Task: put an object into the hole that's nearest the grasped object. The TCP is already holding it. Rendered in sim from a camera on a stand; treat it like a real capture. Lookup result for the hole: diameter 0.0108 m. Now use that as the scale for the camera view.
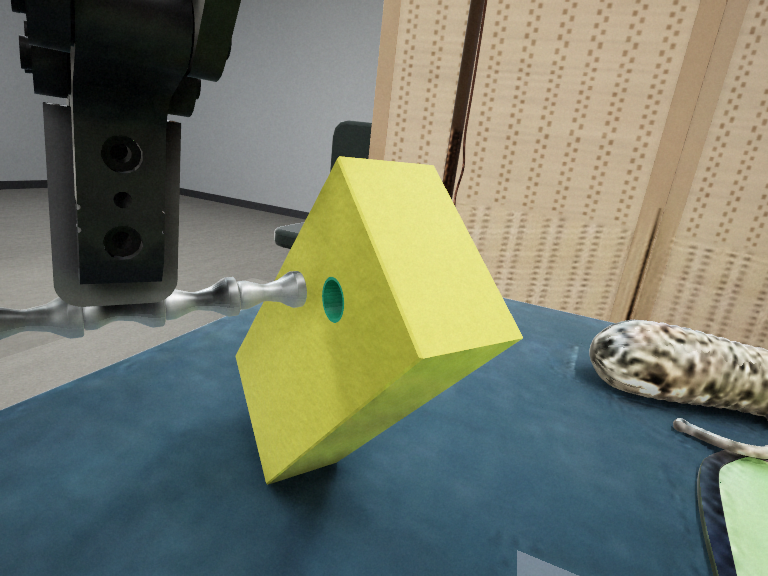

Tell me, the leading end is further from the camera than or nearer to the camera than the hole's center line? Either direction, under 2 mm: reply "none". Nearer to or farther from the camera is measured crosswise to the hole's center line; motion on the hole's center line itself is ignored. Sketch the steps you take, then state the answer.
Leading end at (300, 288), hole at (332, 299)
Gap along the axis ≈ 6.7 mm
Pushed straight in, it lands at (322, 286)
Its miss has a component of 9.0 px further from the camera
Scale that way ≈ 1.68 px/mm
Offset = 9.0 / 1.68 = 5.4 mm
So: further

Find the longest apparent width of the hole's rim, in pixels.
40 px

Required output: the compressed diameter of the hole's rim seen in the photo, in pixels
19 px

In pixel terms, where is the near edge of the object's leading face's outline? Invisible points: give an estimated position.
(307, 287)

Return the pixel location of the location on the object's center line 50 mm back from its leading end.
(80, 312)

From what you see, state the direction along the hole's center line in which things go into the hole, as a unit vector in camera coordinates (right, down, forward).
[0.83, -0.07, 0.56]

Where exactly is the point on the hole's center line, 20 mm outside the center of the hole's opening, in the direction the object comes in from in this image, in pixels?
(260, 307)

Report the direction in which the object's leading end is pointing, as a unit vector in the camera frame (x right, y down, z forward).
[0.83, -0.10, 0.55]

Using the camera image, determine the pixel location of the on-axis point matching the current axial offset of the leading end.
(309, 302)

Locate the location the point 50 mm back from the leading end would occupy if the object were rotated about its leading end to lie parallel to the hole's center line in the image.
(80, 306)
